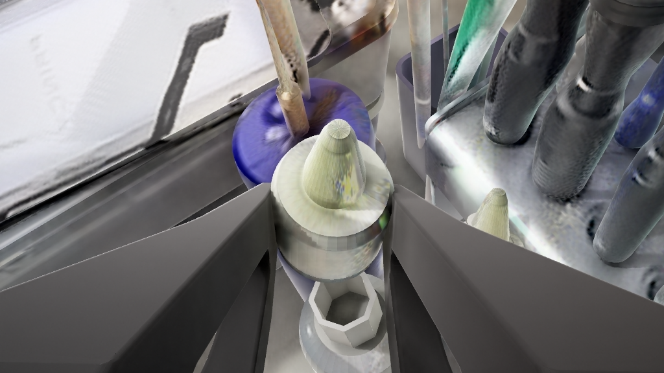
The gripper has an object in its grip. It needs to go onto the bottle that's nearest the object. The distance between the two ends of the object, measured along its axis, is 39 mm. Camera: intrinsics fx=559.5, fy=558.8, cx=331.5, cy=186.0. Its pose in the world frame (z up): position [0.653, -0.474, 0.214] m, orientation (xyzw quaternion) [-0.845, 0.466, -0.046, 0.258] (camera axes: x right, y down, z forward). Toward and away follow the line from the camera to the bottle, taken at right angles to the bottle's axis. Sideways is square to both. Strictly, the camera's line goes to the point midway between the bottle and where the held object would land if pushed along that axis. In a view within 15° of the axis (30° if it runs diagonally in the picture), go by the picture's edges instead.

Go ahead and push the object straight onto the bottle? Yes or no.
No. Tilt the object's upper end 10° left and 5° away from the camera, pivoting on its leading end. Shift the object 3.3 mm left and 1.2 mm towards the camera. Then push it straight on.

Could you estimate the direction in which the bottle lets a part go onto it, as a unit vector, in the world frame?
[0.00, 0.00, -1.00]

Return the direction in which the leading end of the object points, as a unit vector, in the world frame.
[-0.10, 0.16, -0.98]

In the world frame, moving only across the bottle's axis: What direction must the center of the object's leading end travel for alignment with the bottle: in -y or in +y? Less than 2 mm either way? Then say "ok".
ok

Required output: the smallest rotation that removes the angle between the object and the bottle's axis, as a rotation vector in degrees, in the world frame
[-9, -6, 0]

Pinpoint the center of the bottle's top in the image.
[341, 297]

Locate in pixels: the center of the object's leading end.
[328, 231]

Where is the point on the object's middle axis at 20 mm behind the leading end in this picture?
[330, 186]

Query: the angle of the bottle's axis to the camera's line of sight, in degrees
20

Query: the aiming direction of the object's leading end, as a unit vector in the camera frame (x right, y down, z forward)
[-0.03, 0.47, 0.88]

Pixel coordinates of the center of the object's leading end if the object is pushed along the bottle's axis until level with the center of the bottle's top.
[351, 288]

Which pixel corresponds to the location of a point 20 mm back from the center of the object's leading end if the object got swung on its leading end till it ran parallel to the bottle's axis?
[309, 186]

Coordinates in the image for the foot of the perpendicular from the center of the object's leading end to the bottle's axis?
[315, 243]
